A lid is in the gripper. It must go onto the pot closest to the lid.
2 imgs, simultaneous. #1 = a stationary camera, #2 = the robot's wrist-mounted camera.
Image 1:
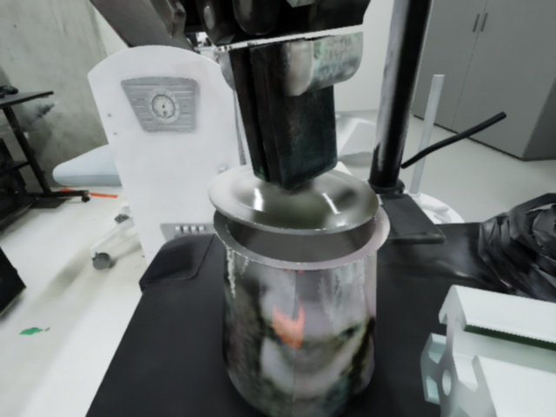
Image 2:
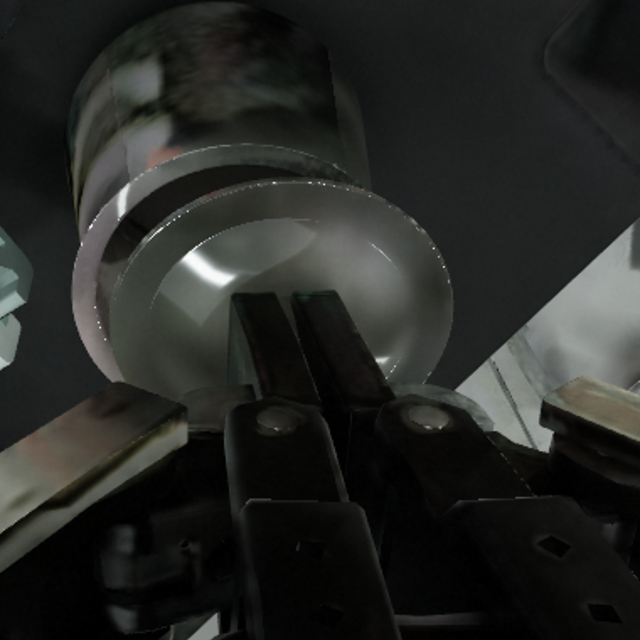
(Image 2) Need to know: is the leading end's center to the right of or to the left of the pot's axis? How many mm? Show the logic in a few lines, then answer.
Leading end at (278, 322), pot at (237, 298)
Gap along the axis ≈ 3.6 mm
Pushed straight on, it lands at (275, 311)
Its miss has a component of 36.0 px right
Scale that way ≈ 6.08 px/mm
Offset = 36.0 / 6.08 = 5.9 mm
=> 5.9 mm right

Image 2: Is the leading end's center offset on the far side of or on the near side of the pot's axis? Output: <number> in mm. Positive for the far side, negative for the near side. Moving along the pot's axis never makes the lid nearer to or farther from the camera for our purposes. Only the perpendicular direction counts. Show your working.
Image 2: leading end at (278, 322), pot at (237, 298)
Image 1: leading end at (292, 191), pot at (299, 210)
Let g be the gap along the axis, d the offset away from image 2's camera, and s the offset to the right in image 2
s ≈ 5.9 mm
In image 2 it looks 4.9 mm out along the axis: 0.51 g + 0.86 d - 0.03 s = 4.9
In image 1 it looks 6.4 mm out along the axis: 0.86 g + 0.41 d + 0.3 s = 6.4
Solving: g = 3.6 mm, d = 3.8 mm
=> 3.8

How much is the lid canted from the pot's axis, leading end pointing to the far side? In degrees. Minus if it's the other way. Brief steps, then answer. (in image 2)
If it were straight, the lid would be seen about 32° from end-on
It's seen about 38° from end-on
Its rear end leans 38 - 32 = 6° to the far side, so its leading end points to the near side
=> -6
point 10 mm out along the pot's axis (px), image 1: (300, 182)
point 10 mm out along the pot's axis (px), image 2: (241, 330)
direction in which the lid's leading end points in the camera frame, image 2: [0.03, -0.58, 0.82]
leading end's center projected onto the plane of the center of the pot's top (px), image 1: (292, 200)

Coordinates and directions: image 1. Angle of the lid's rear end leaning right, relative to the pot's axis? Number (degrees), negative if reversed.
4
